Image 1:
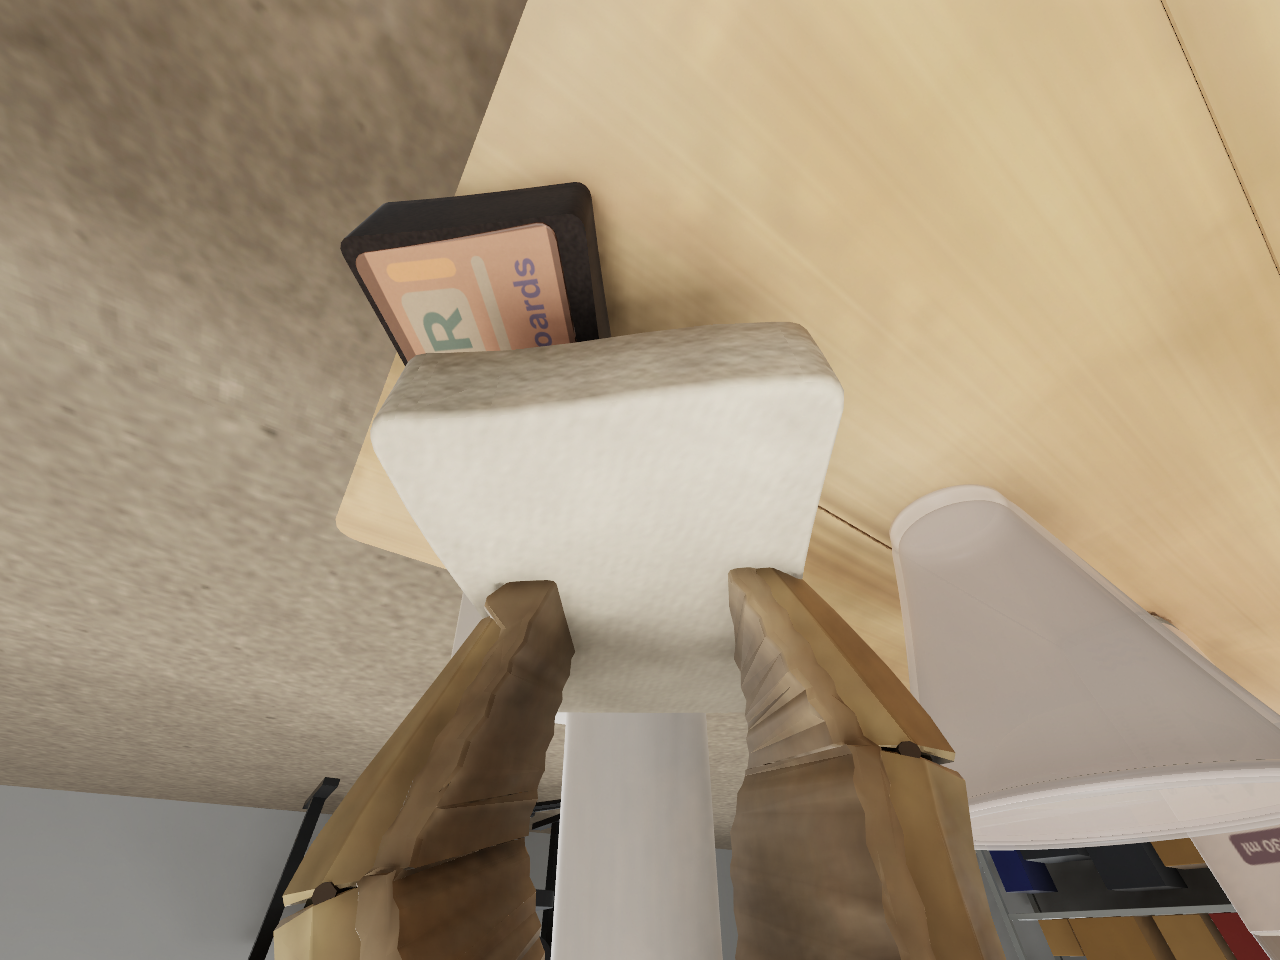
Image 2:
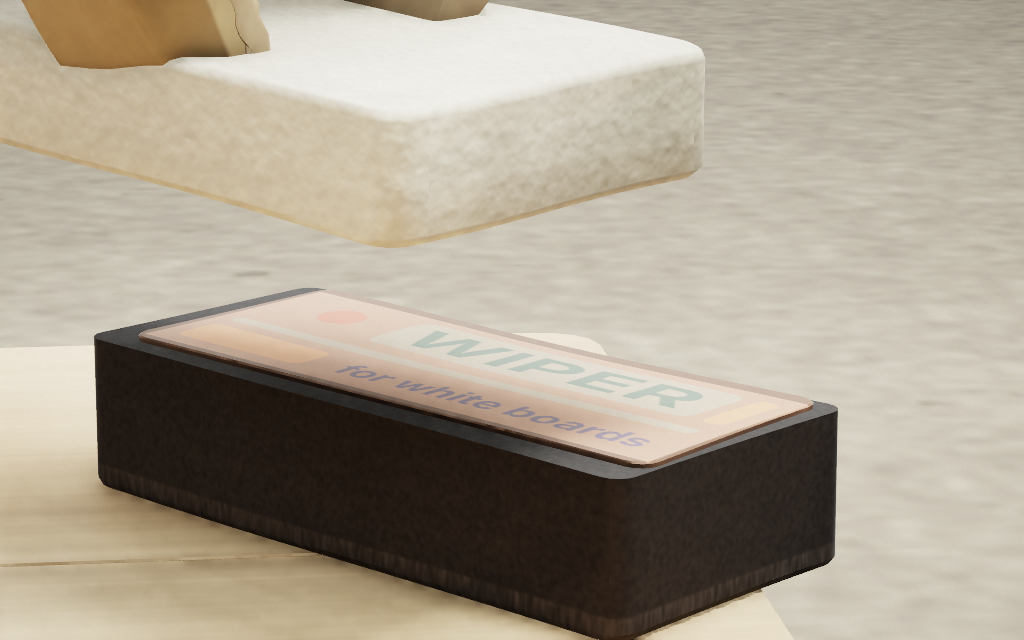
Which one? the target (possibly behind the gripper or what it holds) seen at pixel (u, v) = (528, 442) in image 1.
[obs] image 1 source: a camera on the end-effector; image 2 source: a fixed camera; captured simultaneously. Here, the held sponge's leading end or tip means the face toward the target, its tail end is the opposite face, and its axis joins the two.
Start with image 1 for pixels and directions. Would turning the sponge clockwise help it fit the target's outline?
Yes.

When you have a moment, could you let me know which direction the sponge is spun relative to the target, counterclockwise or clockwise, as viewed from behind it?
Counterclockwise

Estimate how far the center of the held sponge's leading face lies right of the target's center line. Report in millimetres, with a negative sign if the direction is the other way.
34

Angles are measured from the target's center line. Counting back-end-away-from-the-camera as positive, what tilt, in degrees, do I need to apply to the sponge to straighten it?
3.2 degrees

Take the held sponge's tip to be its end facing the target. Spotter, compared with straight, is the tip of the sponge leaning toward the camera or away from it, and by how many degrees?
Away from the camera, 3.2°

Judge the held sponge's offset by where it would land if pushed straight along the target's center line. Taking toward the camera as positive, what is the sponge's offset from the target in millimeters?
9 mm

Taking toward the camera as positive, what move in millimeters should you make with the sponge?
-9 mm

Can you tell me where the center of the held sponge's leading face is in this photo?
[635, 546]

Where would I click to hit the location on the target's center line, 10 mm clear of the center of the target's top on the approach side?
[523, 464]

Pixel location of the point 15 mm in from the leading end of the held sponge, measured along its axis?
[636, 596]

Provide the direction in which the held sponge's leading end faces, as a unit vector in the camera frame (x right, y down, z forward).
[-0.03, -0.68, 0.74]

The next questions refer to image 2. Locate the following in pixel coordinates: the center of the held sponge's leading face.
[294, 143]

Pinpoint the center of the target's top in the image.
[443, 366]

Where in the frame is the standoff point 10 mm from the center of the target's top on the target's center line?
[443, 310]

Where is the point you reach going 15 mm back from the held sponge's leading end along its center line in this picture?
[295, 52]

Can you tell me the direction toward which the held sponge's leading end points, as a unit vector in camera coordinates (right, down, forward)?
[-0.03, 0.96, 0.29]

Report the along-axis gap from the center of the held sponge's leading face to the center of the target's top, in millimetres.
44

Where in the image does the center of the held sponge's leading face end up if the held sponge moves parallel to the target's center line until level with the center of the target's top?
[297, 404]

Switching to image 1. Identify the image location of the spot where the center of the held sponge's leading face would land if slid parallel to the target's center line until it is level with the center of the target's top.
[634, 435]

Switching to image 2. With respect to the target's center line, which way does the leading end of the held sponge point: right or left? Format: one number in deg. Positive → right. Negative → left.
-1.4
